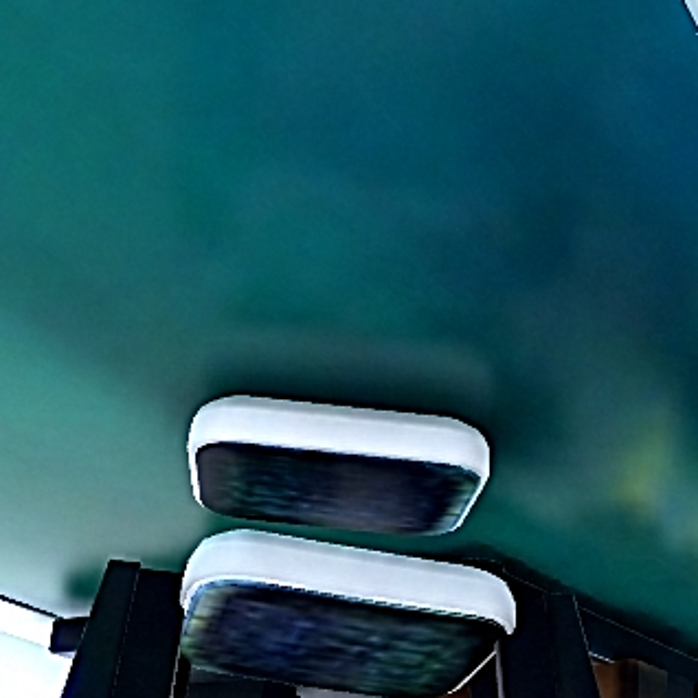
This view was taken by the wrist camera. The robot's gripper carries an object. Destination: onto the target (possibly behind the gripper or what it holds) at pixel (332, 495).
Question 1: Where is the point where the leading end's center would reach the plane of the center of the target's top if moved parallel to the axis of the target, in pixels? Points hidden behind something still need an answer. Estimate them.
[346, 481]
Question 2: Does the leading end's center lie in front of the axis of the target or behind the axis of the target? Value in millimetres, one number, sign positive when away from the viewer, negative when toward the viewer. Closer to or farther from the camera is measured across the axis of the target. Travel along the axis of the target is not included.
-7.1
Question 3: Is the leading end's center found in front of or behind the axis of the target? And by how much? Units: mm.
In front, 7.1 mm
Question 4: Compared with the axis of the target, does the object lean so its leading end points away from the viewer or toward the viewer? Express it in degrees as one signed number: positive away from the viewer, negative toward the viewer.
11
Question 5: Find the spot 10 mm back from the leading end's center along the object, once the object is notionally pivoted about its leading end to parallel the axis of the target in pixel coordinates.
[333, 649]
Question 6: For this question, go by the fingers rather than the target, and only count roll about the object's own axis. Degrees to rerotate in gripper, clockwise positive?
-10°
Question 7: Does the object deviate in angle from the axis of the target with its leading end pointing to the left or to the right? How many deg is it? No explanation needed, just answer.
Left, 1°
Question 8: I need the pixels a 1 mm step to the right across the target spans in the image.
6.0
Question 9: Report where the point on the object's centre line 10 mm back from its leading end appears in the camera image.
[334, 645]
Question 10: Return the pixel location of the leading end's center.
[338, 586]
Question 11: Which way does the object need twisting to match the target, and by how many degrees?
Counterclockwise, 9°
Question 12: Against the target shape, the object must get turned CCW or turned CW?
CCW
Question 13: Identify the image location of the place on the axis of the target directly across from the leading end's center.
[324, 596]
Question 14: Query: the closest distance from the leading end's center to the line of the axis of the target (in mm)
7.4 mm
